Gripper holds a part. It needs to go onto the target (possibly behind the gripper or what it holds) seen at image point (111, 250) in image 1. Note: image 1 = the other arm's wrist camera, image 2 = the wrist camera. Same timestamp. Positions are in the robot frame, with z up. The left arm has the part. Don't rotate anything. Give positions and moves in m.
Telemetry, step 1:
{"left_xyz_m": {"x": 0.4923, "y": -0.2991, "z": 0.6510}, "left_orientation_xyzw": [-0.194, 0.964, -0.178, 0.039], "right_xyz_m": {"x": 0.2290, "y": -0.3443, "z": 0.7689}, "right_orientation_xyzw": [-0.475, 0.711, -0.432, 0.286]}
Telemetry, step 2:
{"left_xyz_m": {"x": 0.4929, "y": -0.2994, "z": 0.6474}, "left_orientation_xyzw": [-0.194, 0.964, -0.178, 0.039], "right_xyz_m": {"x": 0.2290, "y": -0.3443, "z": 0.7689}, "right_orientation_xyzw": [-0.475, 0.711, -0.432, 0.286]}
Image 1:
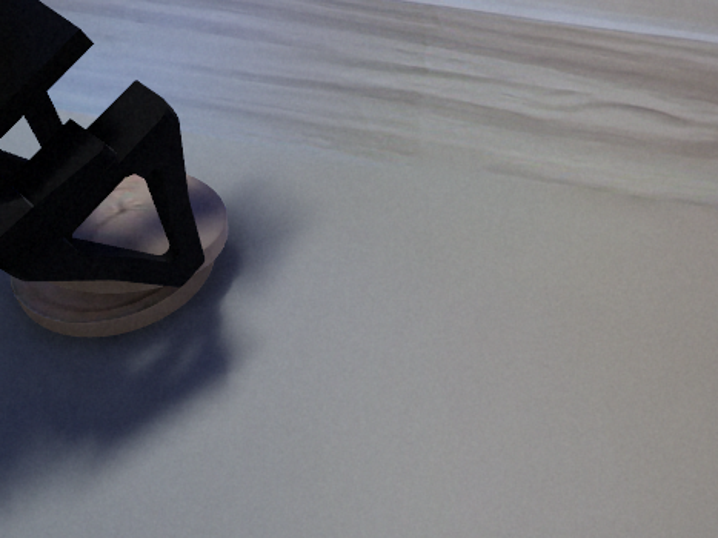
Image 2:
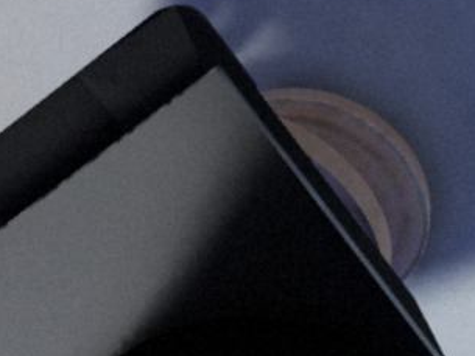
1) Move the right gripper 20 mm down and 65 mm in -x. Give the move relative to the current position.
{"x": -0.0650, "y": 0.0000, "z": -0.0200}
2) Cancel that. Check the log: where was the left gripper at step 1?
{"x": 0.4923, "y": -0.2991, "z": 0.6510}
